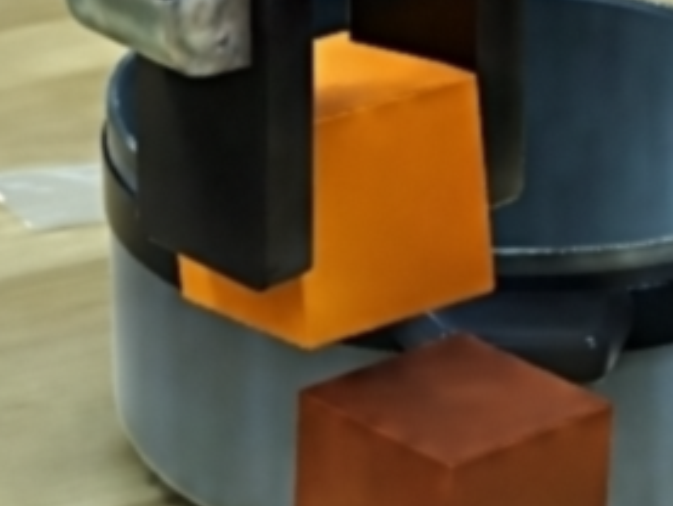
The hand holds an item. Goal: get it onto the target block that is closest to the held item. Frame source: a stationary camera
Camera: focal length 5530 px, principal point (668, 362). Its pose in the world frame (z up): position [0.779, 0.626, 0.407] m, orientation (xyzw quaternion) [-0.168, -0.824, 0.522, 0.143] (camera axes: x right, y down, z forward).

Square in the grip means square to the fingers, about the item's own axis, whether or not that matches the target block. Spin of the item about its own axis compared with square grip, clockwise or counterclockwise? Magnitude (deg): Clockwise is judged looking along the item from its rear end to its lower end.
Clockwise, 7°
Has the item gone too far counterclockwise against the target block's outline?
No
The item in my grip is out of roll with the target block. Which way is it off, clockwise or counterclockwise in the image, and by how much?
Clockwise, by 8°.
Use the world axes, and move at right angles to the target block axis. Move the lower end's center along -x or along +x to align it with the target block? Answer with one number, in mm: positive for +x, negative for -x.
-9.5
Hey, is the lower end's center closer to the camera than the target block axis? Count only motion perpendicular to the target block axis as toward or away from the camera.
No
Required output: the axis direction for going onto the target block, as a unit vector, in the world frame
[0.00, 0.00, -1.00]
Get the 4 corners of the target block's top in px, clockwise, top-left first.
(294, 389), (461, 328), (617, 401), (450, 464)
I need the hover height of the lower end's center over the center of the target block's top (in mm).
8.3 mm
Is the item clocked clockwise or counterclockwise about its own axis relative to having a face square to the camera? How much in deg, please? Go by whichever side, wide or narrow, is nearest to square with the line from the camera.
Counterclockwise, 33°
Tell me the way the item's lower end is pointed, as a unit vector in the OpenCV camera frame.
[0.07, 0.94, 0.34]
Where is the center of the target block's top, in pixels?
(456, 395)
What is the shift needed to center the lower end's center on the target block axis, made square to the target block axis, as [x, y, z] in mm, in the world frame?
[-9.5, 11.9, 0.0]
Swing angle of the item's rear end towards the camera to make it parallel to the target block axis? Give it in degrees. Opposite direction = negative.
5
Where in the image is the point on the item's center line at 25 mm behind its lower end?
(317, 80)
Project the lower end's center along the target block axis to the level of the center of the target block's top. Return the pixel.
(335, 363)
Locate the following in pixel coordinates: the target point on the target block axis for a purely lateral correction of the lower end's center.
(459, 326)
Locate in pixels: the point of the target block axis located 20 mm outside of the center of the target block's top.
(464, 229)
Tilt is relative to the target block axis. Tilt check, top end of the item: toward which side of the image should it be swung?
Right
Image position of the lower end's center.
(338, 295)
